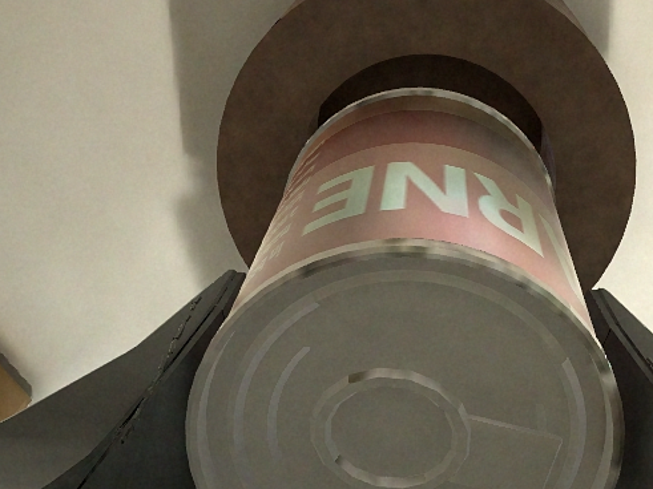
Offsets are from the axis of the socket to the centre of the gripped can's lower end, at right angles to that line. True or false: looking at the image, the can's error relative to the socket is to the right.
False

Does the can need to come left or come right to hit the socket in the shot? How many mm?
Right, 1 mm

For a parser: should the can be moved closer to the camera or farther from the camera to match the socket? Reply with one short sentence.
It should be moved farther from the camera.

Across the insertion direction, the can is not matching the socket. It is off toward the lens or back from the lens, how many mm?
Toward the lens, 1 mm.

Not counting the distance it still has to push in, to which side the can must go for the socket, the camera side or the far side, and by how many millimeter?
To the far side, 1 mm.
